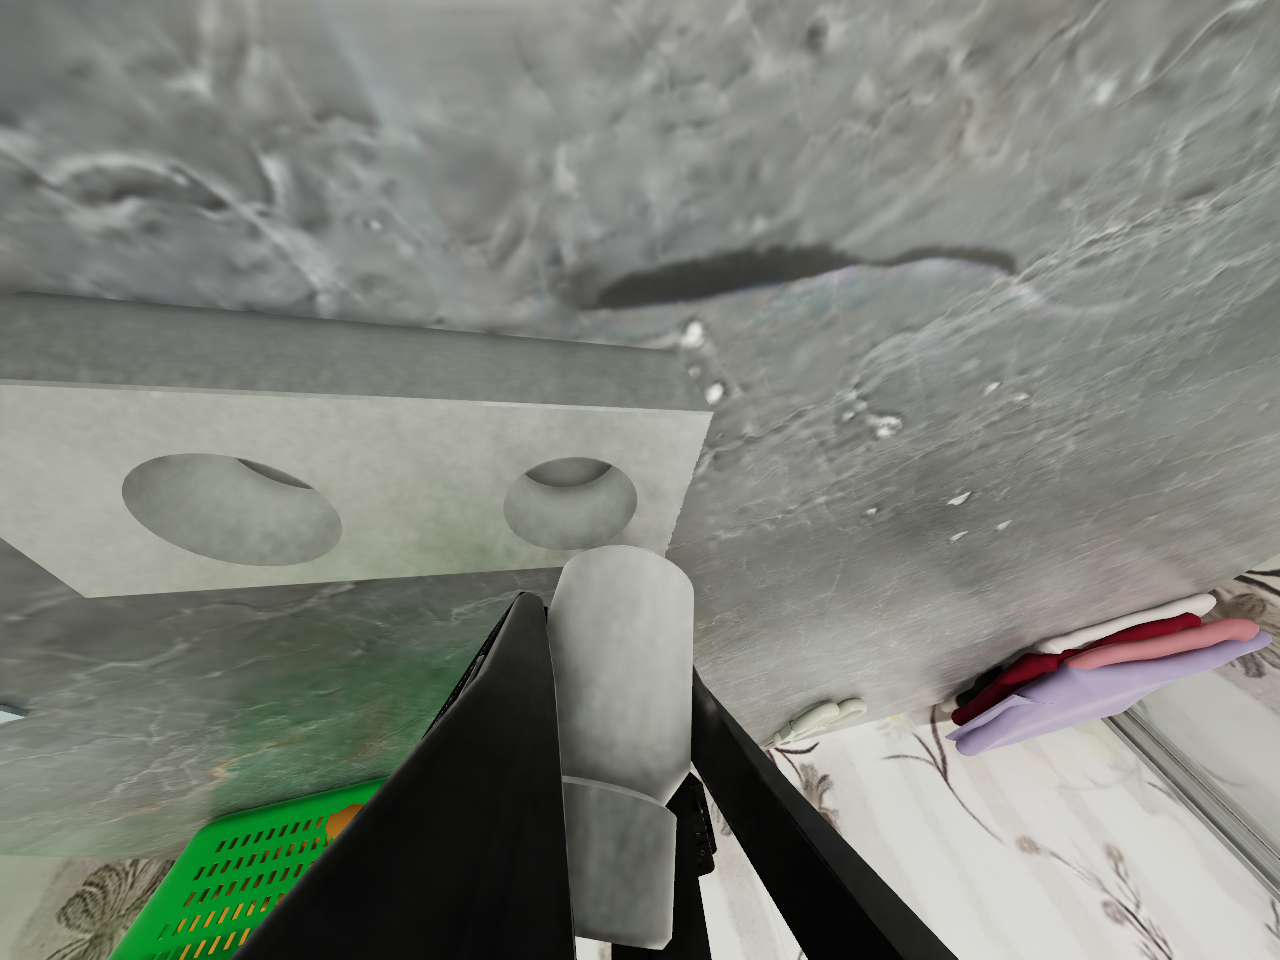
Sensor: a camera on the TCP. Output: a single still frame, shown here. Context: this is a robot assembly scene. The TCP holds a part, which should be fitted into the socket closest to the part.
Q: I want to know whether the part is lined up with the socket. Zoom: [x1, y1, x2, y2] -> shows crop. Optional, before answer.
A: [220, 270, 910, 960]
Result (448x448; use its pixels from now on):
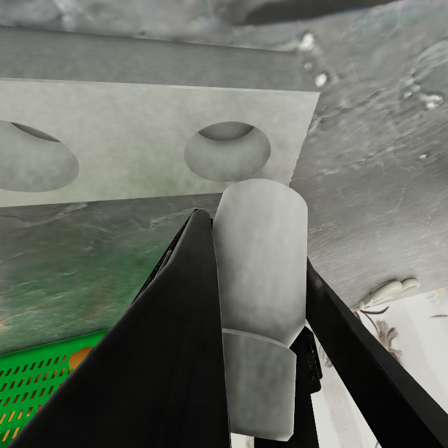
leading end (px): [264, 202]
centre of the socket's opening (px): [229, 155]
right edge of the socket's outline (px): [271, 148]
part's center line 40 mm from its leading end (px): [238, 352]
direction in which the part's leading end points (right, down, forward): [0.13, -0.64, 0.75]
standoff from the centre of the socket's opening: 18 mm
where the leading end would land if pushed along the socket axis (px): [256, 164]
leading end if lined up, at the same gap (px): [233, 195]

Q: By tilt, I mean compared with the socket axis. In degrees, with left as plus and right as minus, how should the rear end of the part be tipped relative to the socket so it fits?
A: -19°

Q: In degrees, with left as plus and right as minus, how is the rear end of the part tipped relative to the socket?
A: +19°

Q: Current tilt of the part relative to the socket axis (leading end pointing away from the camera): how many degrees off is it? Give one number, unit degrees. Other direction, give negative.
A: 3

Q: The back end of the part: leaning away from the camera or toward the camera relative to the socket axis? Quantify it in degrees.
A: toward, 3°

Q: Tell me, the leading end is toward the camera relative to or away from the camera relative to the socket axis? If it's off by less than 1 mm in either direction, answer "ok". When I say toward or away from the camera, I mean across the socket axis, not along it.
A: away

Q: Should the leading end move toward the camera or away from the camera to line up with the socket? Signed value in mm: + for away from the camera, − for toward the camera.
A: -8
